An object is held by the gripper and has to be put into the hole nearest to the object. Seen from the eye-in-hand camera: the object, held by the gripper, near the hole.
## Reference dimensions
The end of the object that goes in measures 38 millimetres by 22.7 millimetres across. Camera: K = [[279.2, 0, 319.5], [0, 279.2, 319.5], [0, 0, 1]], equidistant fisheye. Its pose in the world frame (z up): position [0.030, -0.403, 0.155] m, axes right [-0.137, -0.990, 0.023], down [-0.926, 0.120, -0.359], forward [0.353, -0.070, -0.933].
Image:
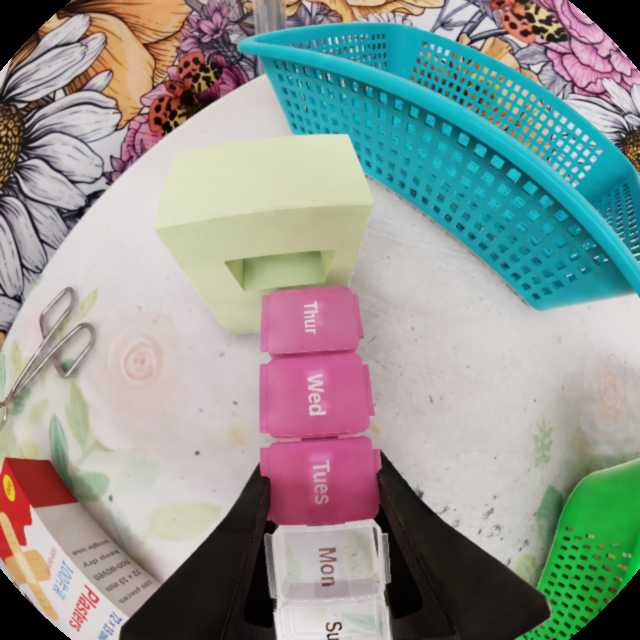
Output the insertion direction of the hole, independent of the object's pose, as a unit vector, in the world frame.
[1.00, 0.00, 0.00]
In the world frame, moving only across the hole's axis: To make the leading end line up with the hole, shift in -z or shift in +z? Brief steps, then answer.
Move right ≈ -10.1 mm, along [0.00, -1.00, 0.00]
Move away from the camera ≈ -19.3 mm, along [0.00, 0.00, -1.00]
z: -10.1 × 0.0 + -19.3 × -1.0 = 19.3 mm
So: +z
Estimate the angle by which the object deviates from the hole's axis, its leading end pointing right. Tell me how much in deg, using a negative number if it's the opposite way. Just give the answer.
+4
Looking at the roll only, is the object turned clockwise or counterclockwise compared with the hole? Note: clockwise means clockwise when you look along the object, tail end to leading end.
Counterclockwise
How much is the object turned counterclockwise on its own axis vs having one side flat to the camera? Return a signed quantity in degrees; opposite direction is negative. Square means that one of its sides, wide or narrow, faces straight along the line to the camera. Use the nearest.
+1
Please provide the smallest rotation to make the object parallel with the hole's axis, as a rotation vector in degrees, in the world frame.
[0, -9, 4]
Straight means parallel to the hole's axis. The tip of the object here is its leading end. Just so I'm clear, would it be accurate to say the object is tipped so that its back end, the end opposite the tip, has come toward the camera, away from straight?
Yes
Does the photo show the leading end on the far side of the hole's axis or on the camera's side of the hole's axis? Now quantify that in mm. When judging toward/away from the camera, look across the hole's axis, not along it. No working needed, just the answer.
Far side, 19.3 mm
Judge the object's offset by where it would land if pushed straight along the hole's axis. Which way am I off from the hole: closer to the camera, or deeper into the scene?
Deeper into the scene.
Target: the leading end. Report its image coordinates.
(311, 302)
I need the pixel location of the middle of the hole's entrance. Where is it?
(282, 272)
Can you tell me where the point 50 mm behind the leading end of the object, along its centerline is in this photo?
(319, 421)
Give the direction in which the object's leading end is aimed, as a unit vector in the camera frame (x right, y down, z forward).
[-0.07, -0.87, 0.49]
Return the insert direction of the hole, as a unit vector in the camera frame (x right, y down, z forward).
[-0.14, -0.93, 0.35]
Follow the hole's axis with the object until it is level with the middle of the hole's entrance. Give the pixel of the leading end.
(309, 291)
